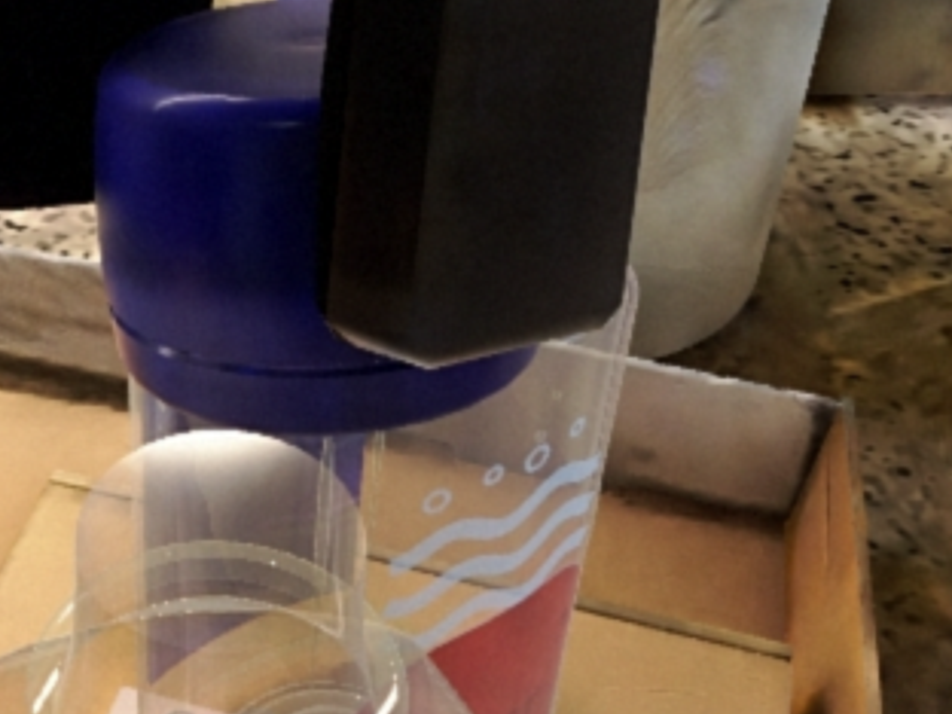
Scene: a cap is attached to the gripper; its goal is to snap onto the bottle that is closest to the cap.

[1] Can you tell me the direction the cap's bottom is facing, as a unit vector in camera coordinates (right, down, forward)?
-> [0.08, 0.93, 0.35]

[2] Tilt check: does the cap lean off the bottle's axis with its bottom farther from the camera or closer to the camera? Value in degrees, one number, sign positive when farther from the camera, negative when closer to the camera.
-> -15

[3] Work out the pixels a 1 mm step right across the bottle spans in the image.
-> 12.9

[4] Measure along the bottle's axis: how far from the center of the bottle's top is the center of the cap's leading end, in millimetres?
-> 20 mm

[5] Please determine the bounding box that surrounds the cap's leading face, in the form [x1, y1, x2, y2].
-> [120, 258, 544, 441]

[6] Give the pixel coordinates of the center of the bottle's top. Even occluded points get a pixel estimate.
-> (221, 533)

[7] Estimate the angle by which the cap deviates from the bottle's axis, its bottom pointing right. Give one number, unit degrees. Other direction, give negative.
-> 6

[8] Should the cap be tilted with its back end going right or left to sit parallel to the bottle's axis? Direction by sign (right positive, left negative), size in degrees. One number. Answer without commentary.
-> 6

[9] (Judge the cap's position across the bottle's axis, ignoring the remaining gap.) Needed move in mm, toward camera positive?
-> 1 mm

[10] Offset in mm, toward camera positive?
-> -1 mm

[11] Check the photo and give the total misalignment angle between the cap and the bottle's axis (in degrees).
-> 16
